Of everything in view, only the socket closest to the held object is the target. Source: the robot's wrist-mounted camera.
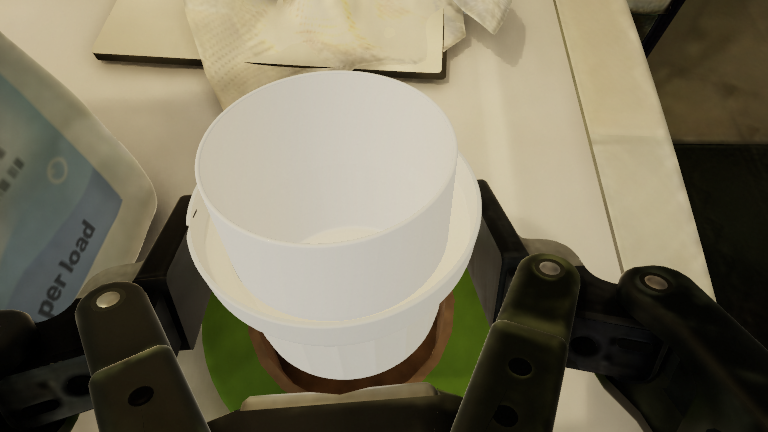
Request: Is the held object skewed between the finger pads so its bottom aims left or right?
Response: right

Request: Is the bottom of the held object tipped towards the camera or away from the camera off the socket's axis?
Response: towards

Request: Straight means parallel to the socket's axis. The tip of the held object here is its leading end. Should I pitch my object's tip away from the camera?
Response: Yes.

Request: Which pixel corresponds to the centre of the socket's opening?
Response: (351, 300)

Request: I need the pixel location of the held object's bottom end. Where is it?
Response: (349, 295)

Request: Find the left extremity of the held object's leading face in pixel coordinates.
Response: (261, 311)

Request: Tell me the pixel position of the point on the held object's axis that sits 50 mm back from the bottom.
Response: (334, 190)

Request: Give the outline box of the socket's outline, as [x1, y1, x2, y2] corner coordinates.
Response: [256, 217, 444, 400]

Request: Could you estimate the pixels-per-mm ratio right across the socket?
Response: 3.0

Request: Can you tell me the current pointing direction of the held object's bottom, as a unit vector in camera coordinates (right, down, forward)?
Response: [0.02, 0.65, 0.76]

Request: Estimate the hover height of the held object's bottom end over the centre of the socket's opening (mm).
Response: 6 mm

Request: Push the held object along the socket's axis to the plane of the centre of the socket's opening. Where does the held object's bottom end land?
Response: (350, 300)
